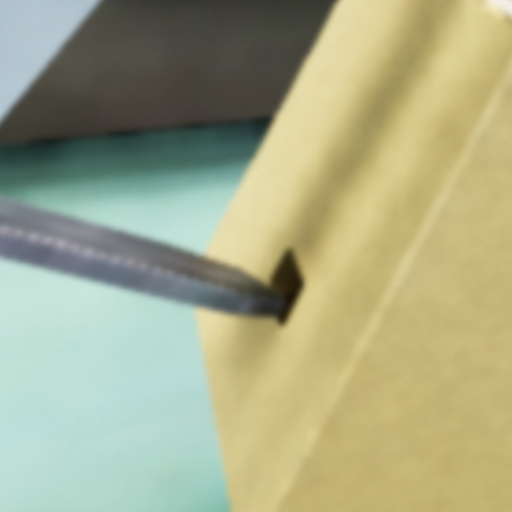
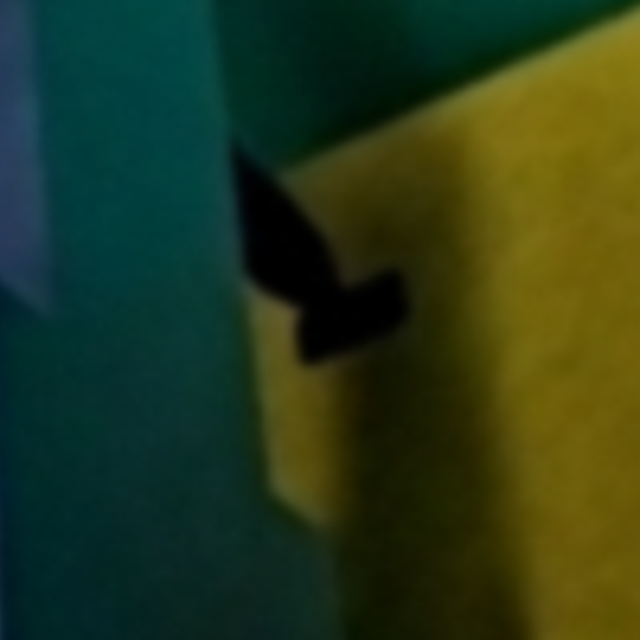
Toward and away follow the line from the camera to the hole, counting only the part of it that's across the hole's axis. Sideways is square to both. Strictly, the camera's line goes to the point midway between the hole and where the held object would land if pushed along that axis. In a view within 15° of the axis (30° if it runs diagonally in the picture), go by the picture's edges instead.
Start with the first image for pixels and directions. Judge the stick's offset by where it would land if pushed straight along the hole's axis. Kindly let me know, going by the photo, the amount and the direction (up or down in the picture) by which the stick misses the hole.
Down, 2 mm
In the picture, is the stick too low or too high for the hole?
It's too low in the picture.
